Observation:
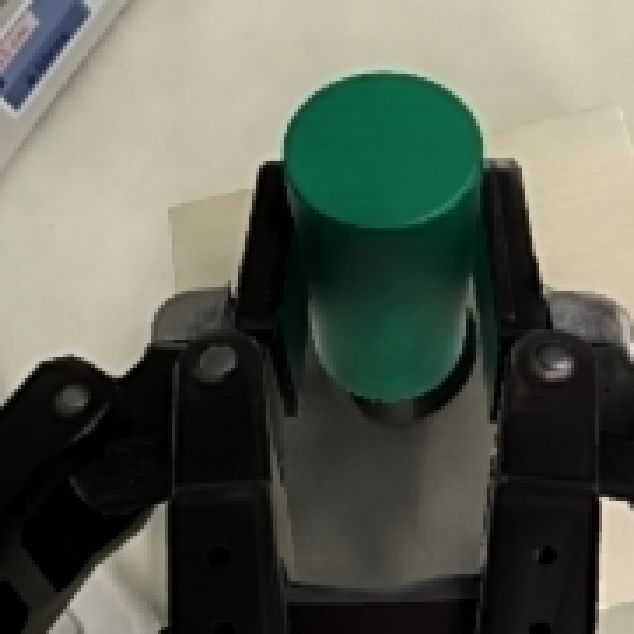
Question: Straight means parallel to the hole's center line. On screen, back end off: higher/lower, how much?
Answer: Higher, 14°
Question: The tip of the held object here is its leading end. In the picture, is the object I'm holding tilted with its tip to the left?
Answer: Yes
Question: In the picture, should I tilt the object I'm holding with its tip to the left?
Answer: No
